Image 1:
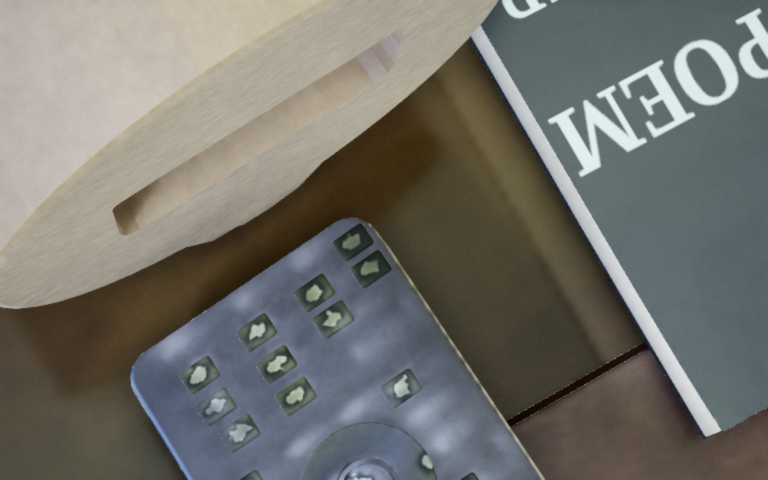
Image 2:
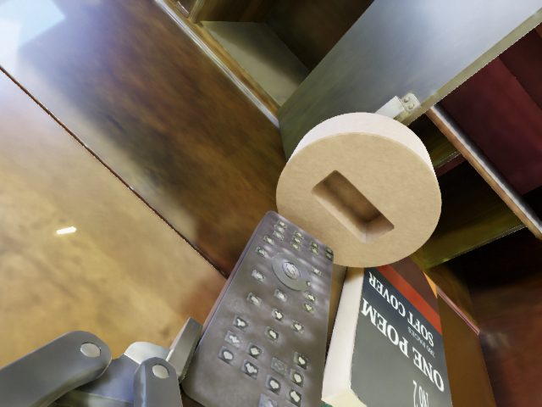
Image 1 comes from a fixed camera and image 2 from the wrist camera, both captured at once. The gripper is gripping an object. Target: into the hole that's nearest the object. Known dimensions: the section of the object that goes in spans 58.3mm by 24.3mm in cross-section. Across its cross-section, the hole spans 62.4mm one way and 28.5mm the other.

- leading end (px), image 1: (250, 296)
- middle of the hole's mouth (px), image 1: (259, 136)
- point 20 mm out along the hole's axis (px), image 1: (318, 224)
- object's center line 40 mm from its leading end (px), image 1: (354, 457)
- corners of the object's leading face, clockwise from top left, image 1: (126, 361), (349, 210), (368, 233), (157, 377)
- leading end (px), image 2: (294, 238)
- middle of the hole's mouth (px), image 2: (351, 209)
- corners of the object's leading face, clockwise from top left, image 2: (272, 209), (332, 248), (315, 266), (257, 229)
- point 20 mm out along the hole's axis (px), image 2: (349, 225)
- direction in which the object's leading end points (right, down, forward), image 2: [0.23, -0.44, 0.87]
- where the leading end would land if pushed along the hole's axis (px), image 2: (299, 224)
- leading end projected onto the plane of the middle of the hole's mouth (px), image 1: (202, 223)

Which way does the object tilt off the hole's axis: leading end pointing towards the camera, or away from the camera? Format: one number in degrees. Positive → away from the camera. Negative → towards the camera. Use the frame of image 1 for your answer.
7

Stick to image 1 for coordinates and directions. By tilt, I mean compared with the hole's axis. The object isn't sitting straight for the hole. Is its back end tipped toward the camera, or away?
Toward

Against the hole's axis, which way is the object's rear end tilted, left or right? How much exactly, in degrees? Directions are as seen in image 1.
0 degrees

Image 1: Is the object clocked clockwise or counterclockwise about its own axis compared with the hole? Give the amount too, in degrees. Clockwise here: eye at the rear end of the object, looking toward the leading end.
counterclockwise, 11 degrees

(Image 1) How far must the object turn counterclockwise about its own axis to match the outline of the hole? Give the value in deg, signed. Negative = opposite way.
-11

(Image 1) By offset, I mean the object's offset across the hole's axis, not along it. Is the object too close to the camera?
No.

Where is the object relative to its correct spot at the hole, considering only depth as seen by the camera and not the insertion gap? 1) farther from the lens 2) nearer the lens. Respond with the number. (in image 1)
1

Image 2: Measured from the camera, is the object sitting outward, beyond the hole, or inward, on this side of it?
Outward

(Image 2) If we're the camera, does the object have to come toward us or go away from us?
toward us
